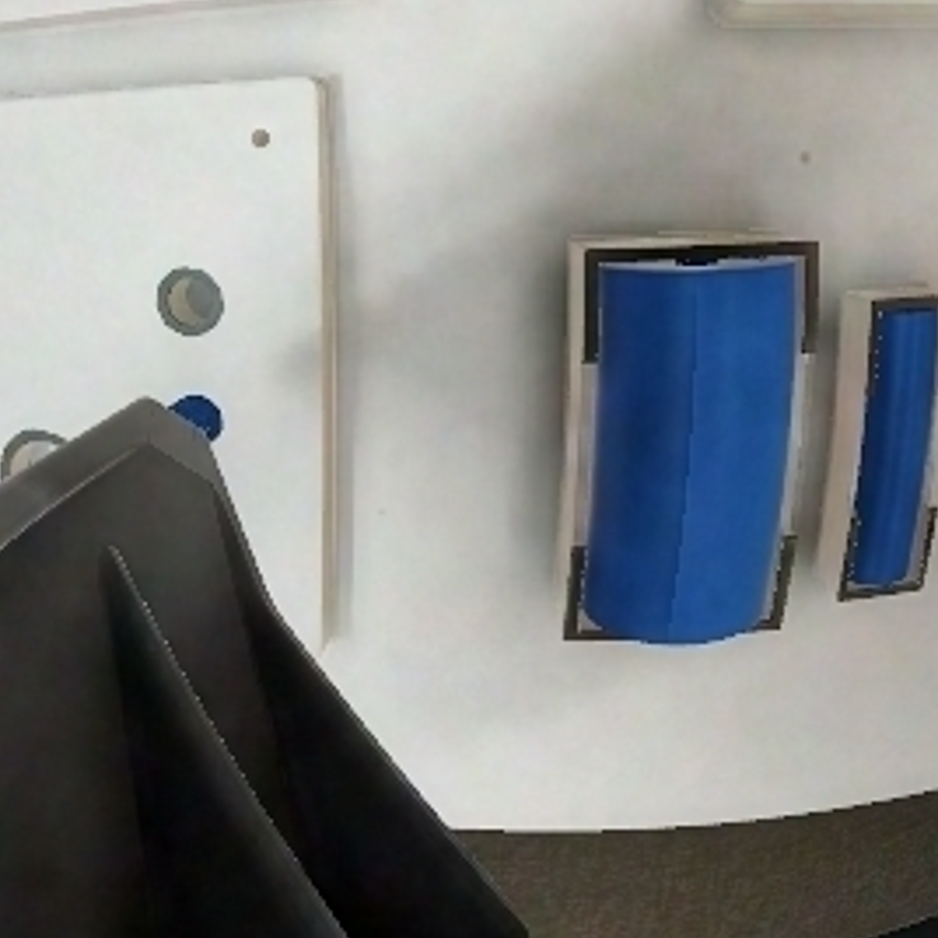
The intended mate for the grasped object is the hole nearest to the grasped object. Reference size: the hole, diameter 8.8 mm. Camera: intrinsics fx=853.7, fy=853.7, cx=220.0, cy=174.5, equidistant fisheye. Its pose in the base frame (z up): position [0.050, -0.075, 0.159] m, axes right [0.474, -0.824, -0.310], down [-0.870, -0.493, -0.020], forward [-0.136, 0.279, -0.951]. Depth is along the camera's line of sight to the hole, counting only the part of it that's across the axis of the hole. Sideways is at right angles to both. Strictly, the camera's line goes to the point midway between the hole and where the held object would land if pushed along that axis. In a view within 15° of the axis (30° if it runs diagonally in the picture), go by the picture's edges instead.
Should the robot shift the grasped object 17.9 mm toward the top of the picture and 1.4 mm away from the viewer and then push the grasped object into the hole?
Yes. It's already straight, so go ahead.

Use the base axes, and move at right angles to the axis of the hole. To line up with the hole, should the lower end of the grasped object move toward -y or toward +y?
+y

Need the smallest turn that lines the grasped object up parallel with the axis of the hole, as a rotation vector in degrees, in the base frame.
[1, 0, 0]

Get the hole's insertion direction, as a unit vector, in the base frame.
[0.00, 0.00, -1.00]
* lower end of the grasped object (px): (197, 419)
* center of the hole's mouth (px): (189, 302)
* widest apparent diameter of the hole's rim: 49 px
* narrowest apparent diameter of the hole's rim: 45 px
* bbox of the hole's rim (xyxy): [166, 278, 212, 326]
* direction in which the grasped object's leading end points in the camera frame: [0.32, 0.02, 0.95]
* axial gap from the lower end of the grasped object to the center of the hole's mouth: 23.8 mm
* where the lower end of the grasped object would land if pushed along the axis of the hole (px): (242, 386)
